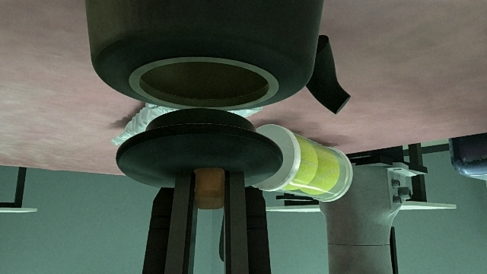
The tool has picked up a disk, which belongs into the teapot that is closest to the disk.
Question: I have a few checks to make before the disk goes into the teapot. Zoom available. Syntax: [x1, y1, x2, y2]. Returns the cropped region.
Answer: [70, 20, 300, 250]
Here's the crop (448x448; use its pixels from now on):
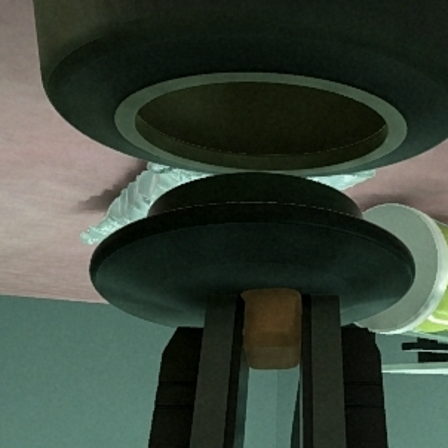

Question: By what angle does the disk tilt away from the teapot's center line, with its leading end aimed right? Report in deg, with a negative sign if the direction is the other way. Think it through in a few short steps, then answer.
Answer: Leading end at (256, 224)
20 mm back along its center line: (255, 322)
If it were straight, that would be at (254, 327)
The difference has a component of 1.6 px right
At about 5.37 px/mm, that's 1.6 / 5.37 = 0.3 mm
Its tail end leans asin(0.3 / 20) = 1° that way, so its leading end points left
Answer: -1

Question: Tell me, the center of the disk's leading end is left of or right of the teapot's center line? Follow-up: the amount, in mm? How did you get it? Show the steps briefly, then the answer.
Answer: Leading end at (256, 224), teapot at (263, 134)
Gap along the axis ≈ 19.0 mm
Pushed straight in, it lands at (259, 133)
Its miss has a component of 4.1 px left
Scale that way ≈ 4.97 px/mm
Offset = 4.1 / 4.97 = 0.8 mm
Answer: 0.8 mm left

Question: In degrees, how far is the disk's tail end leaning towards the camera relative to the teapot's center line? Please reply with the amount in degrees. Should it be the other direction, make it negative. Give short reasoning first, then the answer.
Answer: If it were straight, the disk would be seen about 77° from end-on
It's seen about 64° from end-on
Its tail end leans 77 - 64 = 13° towards the camera, so its leading end points away from the camera
Answer: 13
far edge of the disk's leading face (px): (256, 266)
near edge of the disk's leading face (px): (257, 171)
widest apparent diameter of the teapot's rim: 254 px
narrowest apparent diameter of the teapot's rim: 87 px
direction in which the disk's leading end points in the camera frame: [-0.04, -0.90, 0.43]
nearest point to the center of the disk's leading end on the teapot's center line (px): (261, 225)
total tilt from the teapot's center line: 13 deg
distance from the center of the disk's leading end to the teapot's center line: 1.0 mm
